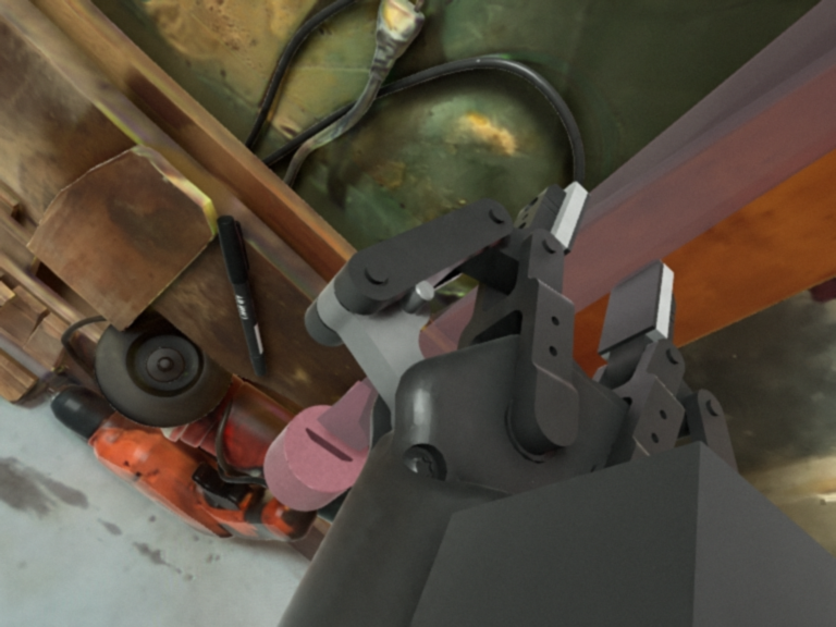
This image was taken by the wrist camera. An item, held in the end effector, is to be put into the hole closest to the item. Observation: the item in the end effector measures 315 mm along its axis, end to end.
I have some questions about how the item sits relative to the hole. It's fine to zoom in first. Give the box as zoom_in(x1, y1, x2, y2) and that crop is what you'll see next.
zoom_in(270, 370, 390, 490)
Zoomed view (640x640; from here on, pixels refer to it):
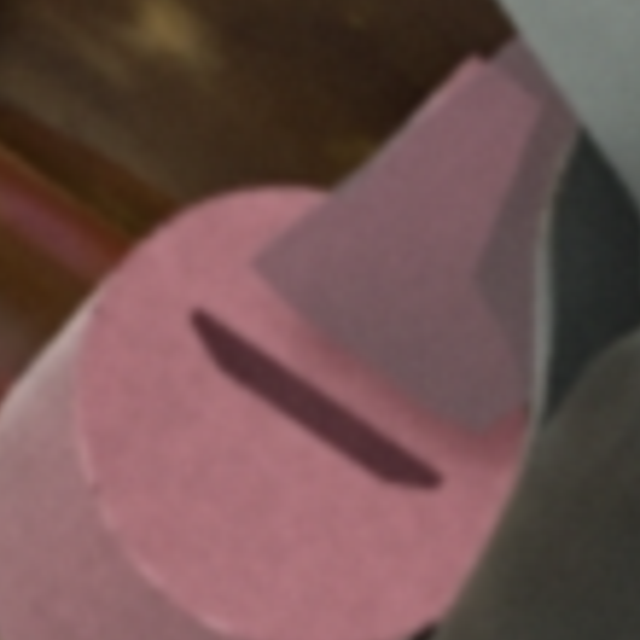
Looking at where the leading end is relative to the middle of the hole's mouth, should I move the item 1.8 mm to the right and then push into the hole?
Not yet. Swing the item's rear end 3 degrees to the left and 2 degrees toward the top of the picture, pivoting on its leading end. Then make that move, and slide it straight in.
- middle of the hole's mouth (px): (312, 409)
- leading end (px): (362, 351)
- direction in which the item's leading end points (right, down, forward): [-0.54, 0.47, 0.70]
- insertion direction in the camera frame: [-0.49, 0.52, 0.70]
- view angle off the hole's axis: 29 degrees
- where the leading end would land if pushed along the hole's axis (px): (298, 411)
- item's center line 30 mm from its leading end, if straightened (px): (464, 255)
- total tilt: 4 degrees
